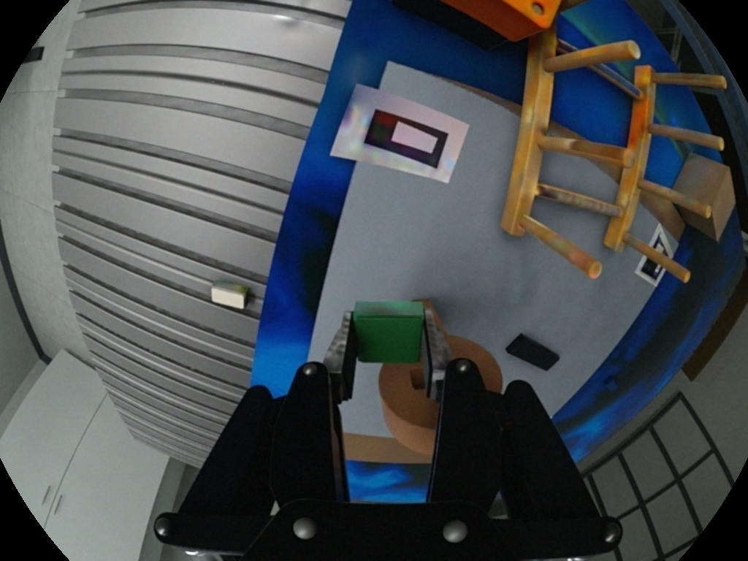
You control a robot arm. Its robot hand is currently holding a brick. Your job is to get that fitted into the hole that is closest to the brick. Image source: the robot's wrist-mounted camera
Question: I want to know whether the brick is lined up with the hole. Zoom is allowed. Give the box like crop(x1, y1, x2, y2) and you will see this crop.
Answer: crop(230, 240, 480, 490)
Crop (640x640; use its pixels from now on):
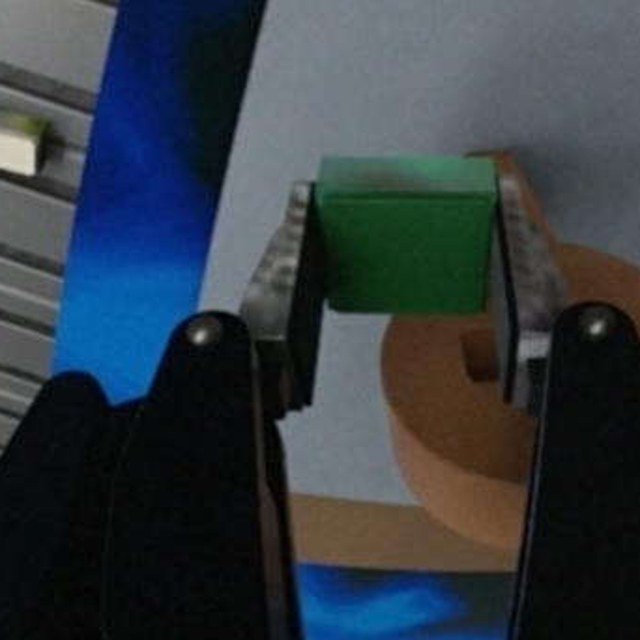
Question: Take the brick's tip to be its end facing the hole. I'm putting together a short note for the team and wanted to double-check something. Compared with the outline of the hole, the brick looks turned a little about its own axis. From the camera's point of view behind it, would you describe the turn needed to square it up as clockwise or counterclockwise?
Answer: Counterclockwise
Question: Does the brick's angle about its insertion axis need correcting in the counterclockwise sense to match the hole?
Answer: Yes.
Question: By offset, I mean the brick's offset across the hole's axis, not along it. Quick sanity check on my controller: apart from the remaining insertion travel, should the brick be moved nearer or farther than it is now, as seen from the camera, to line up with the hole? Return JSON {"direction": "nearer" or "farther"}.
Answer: {"direction": "farther"}
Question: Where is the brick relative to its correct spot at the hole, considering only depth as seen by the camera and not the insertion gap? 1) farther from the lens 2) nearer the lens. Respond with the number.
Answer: 2
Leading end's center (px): (406, 298)
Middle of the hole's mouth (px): (540, 347)
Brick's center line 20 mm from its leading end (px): (406, 226)
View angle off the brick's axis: 42°
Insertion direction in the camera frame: [0.11, 0.85, 0.52]
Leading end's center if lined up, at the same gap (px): (546, 275)
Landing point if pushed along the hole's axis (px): (414, 368)
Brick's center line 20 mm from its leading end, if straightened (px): (398, 225)
